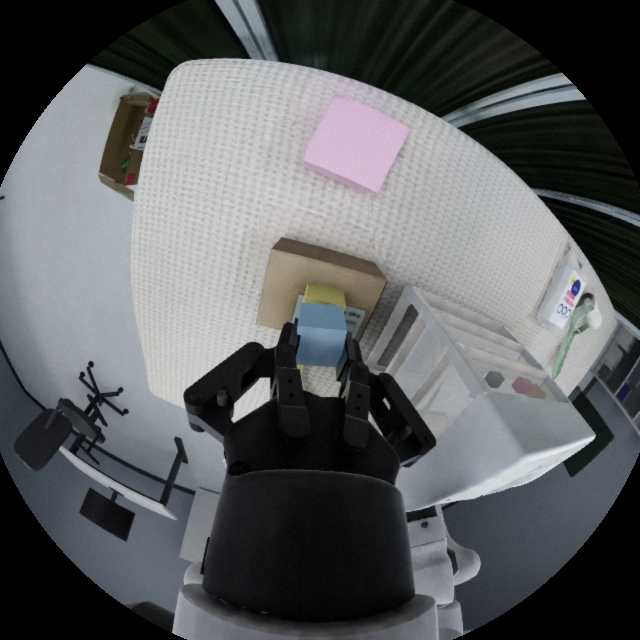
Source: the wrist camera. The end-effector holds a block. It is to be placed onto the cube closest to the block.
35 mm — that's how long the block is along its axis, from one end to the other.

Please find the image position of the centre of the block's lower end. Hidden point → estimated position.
(319, 322)

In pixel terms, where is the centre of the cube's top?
(320, 319)

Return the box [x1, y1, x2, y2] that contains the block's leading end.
[298, 302, 342, 340]

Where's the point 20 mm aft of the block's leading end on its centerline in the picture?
(319, 336)

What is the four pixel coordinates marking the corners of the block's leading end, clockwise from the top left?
(300, 302), (342, 305), (337, 340), (298, 337)

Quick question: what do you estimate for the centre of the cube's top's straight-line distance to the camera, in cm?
20.6 cm

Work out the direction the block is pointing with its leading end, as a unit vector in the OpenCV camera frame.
[0.00, -0.52, 0.85]

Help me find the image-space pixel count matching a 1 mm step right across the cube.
1.2

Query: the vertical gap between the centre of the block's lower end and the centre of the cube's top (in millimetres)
9

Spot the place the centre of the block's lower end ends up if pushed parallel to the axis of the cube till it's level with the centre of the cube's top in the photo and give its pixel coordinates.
(319, 317)

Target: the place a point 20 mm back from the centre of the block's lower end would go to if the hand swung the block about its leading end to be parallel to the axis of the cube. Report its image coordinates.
(319, 335)

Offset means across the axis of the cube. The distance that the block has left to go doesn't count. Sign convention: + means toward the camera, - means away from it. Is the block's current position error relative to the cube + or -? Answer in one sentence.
The error is +.

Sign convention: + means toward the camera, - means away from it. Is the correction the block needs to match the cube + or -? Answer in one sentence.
The correction is -.

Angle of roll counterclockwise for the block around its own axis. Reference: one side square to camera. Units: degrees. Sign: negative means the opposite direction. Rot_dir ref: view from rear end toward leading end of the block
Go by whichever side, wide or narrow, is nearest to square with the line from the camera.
-5

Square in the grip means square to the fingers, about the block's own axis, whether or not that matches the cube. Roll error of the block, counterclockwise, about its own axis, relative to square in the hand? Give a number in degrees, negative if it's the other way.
11

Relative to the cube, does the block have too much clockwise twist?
No.
